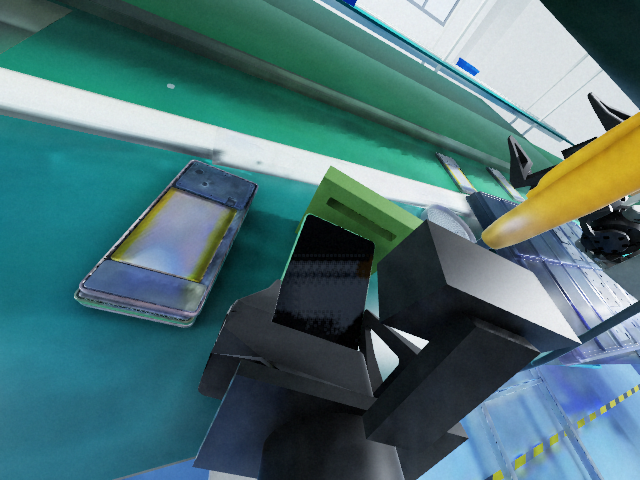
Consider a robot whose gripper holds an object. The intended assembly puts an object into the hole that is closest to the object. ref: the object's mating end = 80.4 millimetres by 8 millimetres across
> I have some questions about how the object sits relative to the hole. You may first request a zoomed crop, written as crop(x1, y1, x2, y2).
crop(210, 100, 450, 340)
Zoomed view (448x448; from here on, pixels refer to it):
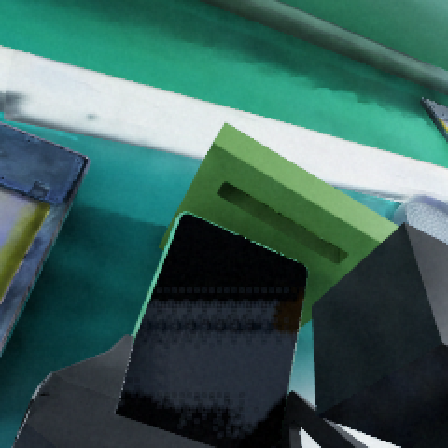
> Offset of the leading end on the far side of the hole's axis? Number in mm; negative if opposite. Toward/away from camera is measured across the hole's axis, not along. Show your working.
Leading end at (245, 240), hole at (283, 224)
Gap along the axis ≈ 19.2 mm
Pushed straight in, it lands at (253, 218)
Its miss has a component of 4.0 px away from the camera
Scale that way ≈ 1.32 px/mm
Offset = 4.0 / 1.32 = 3.0 mm
Final answer: 3.0
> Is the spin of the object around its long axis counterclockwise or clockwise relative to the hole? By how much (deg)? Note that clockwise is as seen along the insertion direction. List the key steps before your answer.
Across its leading end, its midline runs from (182, 212) to (304, 266)
Matched to the hole, that would run from (182, 212) to (305, 266)
So it's rolled about 1° clockwise
Final answer: 1 deg clockwise
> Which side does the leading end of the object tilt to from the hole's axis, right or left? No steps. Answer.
left
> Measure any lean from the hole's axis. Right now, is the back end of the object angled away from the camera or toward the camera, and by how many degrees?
Away from the camera, 14 degrees
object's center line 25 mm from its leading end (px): (235, 279)
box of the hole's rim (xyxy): [215, 180, 350, 265]
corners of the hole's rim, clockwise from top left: (224, 180), (350, 254), (337, 265), (215, 194)
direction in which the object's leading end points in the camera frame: [0.27, -0.85, 0.46]
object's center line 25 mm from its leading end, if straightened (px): (233, 271)
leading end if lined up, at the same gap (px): (276, 246)
